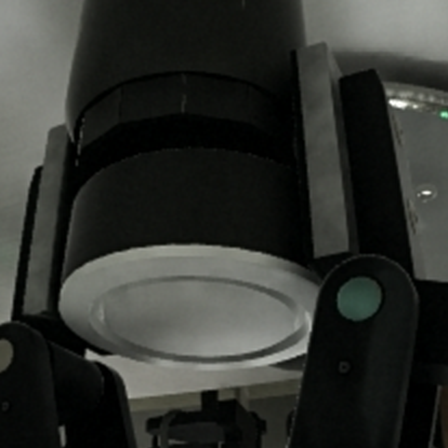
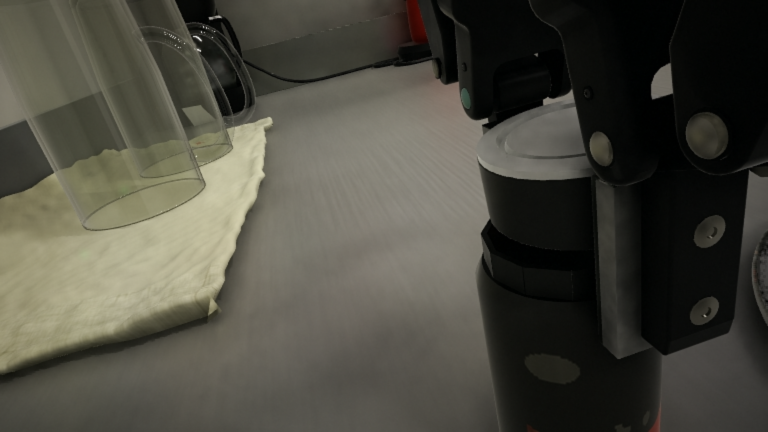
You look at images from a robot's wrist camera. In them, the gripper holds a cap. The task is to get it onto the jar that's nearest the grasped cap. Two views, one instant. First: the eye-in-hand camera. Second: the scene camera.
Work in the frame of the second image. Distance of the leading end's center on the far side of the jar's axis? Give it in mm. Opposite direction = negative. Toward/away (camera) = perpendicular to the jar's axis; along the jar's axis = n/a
2.8
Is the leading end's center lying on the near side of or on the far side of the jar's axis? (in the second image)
Far side
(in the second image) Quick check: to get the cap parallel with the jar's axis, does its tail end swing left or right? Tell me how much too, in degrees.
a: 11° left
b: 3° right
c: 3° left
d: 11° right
b
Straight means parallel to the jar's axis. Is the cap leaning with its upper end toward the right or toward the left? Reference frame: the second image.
Its upper end is leaning toward the left.
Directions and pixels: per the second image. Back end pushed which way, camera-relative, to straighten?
Away from the camera.
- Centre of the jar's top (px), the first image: (187, 181)
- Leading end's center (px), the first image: (203, 226)
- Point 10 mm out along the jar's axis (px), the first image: (186, 239)
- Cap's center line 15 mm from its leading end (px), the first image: (199, 313)
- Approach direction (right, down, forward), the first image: [-0.02, -0.86, 0.52]
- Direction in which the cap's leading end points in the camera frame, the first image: [0.01, -0.82, 0.57]
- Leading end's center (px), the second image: (583, 198)
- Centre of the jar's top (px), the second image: (561, 226)
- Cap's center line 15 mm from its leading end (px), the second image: (576, 135)
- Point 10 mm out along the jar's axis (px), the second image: (559, 186)
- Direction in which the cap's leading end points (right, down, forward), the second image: [0.28, 0.86, 0.42]
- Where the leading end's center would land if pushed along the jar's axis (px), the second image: (584, 220)
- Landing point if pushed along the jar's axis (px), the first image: (203, 197)
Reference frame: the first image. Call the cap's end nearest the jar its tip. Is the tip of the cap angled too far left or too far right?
Too far right
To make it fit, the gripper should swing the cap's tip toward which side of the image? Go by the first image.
Left
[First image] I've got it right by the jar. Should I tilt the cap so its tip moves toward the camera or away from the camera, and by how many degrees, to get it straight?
Tip toward the camera, 4°
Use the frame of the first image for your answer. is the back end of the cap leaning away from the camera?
no
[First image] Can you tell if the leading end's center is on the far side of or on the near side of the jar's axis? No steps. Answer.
Far side
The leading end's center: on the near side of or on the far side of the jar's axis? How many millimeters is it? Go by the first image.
Far side, 5.0 mm
